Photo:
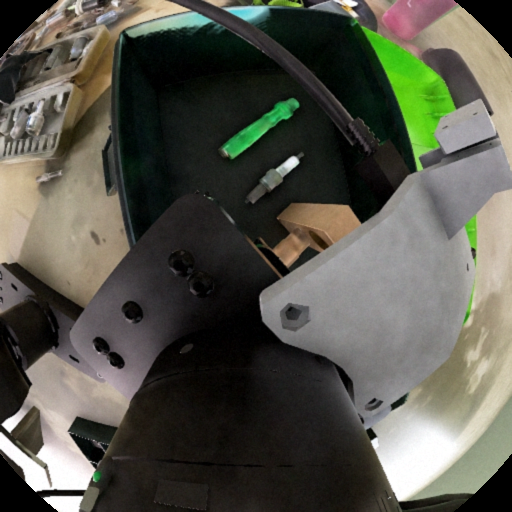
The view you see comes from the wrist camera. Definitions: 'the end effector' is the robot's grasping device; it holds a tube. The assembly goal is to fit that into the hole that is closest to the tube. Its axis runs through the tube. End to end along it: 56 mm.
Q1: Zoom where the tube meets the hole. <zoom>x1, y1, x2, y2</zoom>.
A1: <zoom>260, 180, 360, 280</zoom>
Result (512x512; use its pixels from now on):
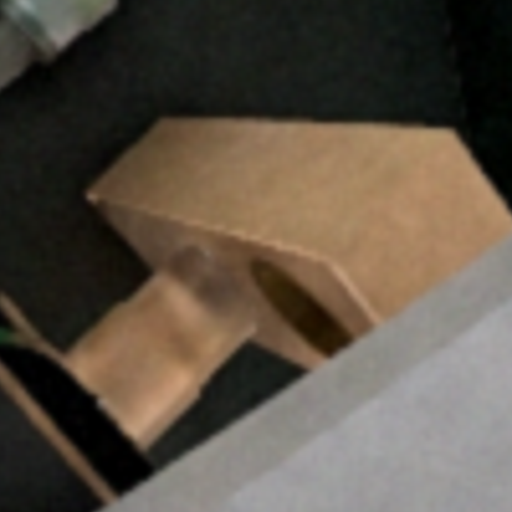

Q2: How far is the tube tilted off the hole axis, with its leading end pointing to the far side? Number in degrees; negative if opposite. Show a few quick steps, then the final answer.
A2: If it were straight, the tube would be seen about 80° from end-on
It's seen about 79° from end-on
Its tail end leans 80 - 79 = 1° to the near side, so its leading end points to the far side
=> +1

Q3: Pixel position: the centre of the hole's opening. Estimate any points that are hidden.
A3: (312, 323)

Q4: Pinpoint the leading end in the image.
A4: (224, 282)

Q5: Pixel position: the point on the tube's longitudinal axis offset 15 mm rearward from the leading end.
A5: (142, 363)

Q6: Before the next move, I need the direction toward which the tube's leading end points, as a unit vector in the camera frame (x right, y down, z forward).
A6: [0.71, -0.70, -0.03]

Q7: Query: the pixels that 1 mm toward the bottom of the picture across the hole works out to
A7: 7.9

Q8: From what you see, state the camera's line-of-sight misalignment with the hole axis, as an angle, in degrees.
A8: 78

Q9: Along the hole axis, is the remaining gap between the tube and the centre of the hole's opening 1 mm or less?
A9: No

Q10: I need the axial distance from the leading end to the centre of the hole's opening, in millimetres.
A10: 3.5

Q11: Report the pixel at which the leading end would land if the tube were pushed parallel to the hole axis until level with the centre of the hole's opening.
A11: (242, 263)
